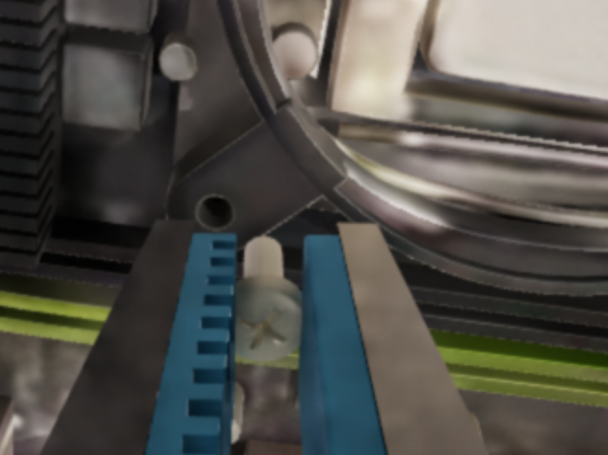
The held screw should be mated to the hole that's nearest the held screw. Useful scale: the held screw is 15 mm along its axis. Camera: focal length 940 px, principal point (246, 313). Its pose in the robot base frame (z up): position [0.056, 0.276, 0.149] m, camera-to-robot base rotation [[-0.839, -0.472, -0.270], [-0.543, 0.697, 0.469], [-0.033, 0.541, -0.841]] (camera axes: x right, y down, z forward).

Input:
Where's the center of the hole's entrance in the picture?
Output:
(215, 212)

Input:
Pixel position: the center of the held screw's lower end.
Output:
(263, 251)

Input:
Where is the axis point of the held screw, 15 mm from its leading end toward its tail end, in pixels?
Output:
(263, 328)

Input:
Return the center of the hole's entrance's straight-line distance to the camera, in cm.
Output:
11.2 cm

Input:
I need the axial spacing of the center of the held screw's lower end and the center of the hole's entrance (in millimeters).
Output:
13.2 mm

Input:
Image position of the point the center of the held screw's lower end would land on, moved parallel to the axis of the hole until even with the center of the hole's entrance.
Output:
(265, 196)

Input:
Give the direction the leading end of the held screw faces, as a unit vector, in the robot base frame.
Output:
[0.01, 0.03, -1.00]

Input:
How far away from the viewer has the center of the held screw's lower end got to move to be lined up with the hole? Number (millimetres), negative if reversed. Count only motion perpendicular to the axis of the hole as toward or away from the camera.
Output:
2.7

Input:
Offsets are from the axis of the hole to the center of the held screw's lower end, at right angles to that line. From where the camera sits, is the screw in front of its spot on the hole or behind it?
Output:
in front

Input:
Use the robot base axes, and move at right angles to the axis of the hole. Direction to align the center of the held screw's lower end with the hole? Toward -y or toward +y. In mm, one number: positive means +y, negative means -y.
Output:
5.1

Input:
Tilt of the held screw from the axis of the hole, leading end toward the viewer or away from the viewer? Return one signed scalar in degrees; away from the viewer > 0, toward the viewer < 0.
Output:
1

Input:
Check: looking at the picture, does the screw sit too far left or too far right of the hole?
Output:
Too far right

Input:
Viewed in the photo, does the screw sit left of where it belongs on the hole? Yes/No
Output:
No

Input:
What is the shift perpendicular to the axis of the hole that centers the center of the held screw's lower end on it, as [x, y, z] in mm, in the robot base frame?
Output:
[3.7, 5.1, 0.0]

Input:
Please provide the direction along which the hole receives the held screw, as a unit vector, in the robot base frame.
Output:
[0.00, 0.00, -1.00]

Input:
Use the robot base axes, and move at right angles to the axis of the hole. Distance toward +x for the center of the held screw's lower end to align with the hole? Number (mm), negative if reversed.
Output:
3.7
